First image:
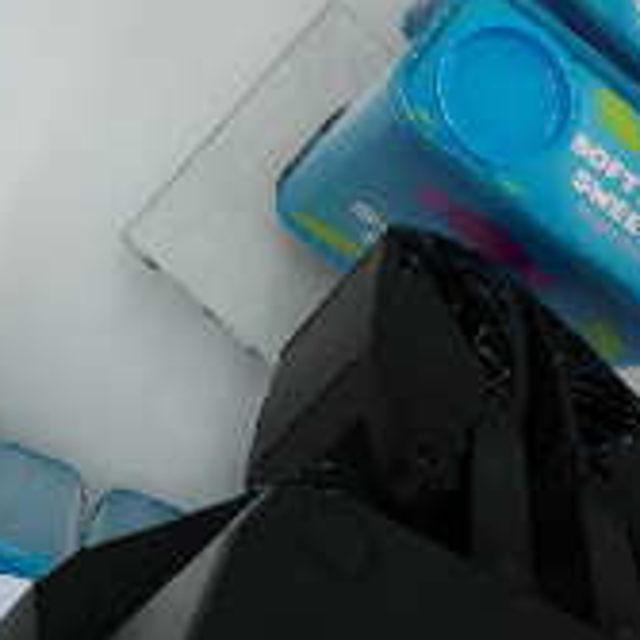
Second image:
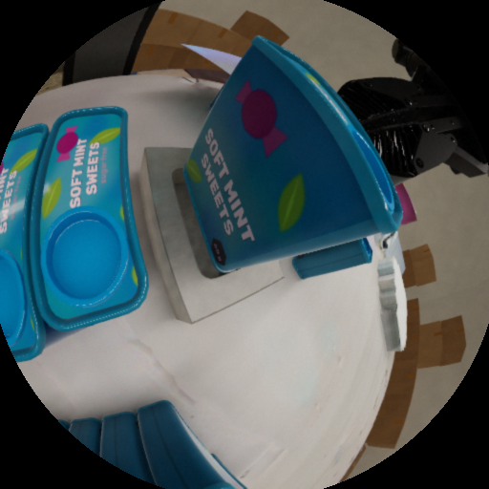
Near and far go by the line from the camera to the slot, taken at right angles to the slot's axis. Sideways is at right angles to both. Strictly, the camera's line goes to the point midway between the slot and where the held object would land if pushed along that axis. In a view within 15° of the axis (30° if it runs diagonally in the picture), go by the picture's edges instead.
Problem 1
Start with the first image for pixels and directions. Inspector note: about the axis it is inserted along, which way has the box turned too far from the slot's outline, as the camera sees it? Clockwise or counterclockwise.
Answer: counterclockwise
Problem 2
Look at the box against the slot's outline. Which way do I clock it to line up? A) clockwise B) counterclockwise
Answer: A
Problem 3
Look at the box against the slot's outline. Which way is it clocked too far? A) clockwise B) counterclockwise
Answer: B
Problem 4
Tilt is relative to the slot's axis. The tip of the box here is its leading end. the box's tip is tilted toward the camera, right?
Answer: yes
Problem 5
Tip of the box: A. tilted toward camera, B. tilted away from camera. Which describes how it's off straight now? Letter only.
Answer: A
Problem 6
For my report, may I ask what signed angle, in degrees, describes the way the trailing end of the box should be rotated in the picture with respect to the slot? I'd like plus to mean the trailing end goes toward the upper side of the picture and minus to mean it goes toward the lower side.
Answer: -7°
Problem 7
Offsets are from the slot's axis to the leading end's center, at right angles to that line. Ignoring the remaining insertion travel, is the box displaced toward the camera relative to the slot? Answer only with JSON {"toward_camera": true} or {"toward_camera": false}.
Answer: {"toward_camera": true}
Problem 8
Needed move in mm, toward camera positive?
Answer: -3.9 mm
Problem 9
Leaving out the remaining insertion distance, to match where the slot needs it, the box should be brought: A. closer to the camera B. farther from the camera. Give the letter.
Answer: B
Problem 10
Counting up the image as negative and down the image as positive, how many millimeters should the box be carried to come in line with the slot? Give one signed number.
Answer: -2.3 mm
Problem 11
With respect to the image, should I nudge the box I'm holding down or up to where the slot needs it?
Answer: up
